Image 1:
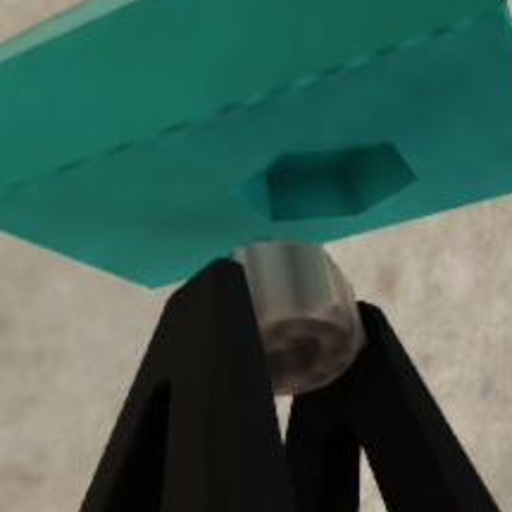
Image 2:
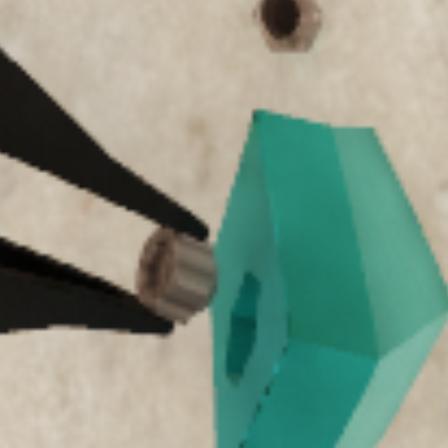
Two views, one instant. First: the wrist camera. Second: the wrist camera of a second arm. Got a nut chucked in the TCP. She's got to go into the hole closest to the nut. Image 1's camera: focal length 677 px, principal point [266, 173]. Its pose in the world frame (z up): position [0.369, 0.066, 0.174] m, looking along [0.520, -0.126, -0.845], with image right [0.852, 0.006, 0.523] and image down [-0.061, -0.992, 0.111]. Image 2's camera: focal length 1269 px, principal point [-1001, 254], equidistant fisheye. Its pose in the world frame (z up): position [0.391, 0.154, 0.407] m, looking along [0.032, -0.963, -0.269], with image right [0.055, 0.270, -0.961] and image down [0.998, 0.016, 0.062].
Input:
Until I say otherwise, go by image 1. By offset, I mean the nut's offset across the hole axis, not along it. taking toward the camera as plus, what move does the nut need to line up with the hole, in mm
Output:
+2 mm
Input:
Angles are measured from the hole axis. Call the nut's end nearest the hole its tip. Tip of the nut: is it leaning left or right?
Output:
Left.
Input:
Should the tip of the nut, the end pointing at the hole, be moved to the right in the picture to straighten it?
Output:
Yes
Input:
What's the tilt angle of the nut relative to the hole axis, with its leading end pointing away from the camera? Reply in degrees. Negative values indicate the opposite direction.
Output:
+20
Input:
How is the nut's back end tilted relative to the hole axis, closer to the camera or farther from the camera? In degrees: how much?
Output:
20° closer
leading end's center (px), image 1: [269, 265]
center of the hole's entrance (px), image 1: [325, 186]
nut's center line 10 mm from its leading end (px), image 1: [279, 323]
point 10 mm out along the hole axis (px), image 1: [335, 249]
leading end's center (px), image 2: [203, 284]
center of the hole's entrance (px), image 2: [242, 328]
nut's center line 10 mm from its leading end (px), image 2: [173, 272]
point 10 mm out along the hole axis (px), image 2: [205, 319]
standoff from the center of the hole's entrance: 0.011 m
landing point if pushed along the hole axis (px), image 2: [242, 293]
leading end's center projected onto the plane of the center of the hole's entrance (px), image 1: [262, 199]
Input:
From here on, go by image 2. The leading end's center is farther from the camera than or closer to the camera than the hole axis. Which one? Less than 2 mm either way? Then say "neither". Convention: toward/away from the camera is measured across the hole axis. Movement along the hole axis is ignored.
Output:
farther
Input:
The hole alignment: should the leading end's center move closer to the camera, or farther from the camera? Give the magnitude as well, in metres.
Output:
0.006 m closer
